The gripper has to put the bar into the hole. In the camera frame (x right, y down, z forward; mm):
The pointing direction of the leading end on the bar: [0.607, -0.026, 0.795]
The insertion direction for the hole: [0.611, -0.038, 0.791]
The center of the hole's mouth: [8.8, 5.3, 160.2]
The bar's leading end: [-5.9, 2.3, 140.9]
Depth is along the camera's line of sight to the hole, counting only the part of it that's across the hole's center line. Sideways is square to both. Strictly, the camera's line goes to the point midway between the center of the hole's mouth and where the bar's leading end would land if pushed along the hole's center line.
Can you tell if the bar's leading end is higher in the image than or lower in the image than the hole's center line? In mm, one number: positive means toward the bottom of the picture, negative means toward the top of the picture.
-3.9
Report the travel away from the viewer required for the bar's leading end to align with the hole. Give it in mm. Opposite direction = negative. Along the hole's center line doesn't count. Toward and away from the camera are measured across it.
0.5
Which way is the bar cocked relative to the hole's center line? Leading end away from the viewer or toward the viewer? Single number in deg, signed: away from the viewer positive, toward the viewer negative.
0
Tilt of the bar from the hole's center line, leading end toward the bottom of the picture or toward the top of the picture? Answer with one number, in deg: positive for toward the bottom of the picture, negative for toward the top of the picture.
1
